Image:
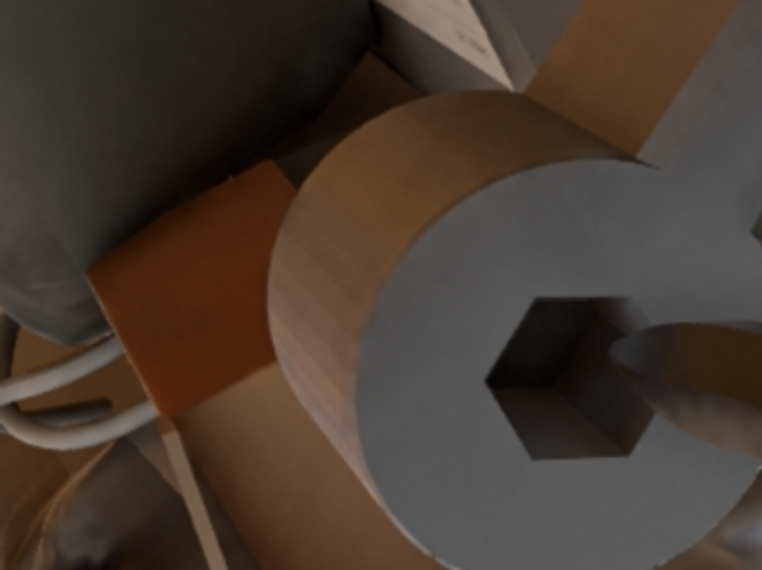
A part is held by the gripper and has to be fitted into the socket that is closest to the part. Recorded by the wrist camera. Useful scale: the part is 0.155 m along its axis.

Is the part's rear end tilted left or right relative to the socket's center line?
Right

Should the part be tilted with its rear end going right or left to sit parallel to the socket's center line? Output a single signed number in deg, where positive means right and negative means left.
-3

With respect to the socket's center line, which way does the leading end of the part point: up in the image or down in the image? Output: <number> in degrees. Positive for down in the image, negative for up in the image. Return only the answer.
+9

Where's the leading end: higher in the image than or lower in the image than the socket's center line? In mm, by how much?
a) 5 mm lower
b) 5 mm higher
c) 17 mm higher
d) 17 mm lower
b

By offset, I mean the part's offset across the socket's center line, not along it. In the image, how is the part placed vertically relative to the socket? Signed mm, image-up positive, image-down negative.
+5 mm
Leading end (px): (618, 352)
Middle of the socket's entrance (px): (583, 378)
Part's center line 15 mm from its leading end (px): (700, 372)
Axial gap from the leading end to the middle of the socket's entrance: 12 mm
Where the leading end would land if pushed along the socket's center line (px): (566, 311)
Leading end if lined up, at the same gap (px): (635, 422)
